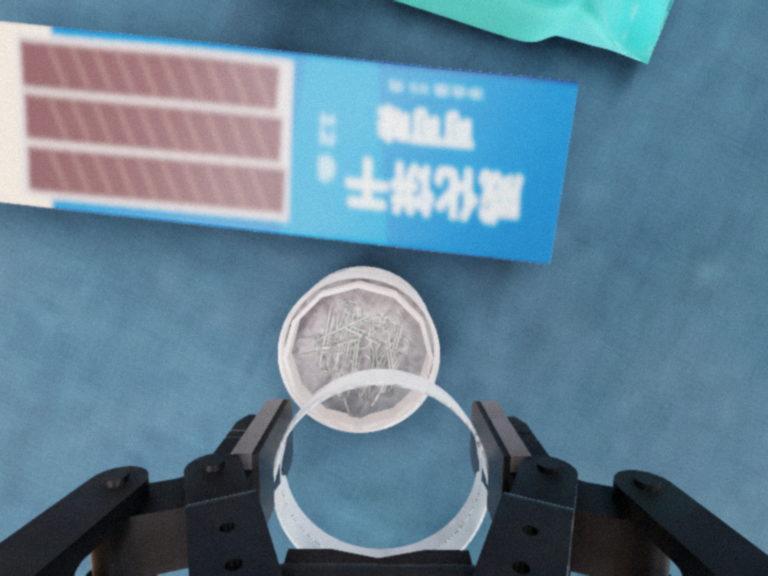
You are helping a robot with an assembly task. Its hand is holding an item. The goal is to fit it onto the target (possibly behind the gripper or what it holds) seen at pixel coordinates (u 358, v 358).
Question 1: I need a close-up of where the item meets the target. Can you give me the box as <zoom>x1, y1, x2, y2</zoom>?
<zoom>130, 106, 600, 576</zoom>
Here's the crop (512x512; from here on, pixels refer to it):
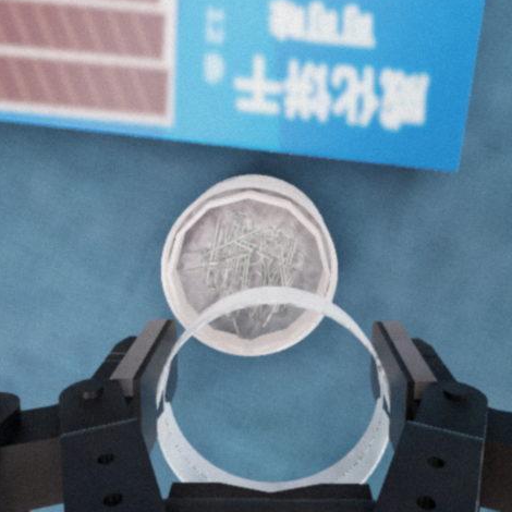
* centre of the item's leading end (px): (273, 387)
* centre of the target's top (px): (248, 275)
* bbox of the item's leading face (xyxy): [168, 286, 378, 482]
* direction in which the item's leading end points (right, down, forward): [0.00, -0.16, 0.99]
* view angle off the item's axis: 29.0 degrees
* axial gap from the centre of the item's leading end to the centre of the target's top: 24 mm
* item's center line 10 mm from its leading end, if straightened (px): (273, 406)
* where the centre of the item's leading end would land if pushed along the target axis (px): (274, 351)
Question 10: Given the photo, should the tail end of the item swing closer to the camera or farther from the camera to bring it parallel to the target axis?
closer
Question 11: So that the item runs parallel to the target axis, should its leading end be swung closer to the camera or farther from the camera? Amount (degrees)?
farther, 2.0 degrees
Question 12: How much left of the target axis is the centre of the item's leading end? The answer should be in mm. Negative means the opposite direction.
-10
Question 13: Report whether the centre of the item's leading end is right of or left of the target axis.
right
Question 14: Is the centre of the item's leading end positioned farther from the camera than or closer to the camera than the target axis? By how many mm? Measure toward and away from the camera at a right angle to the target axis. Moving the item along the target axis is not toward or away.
farther, 24 mm
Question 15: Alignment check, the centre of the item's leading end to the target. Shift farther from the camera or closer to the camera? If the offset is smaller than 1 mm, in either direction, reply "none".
closer
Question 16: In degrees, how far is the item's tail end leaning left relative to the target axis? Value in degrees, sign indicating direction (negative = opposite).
-0.5
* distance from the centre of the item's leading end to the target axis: 26 mm
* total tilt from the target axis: 2.0 degrees
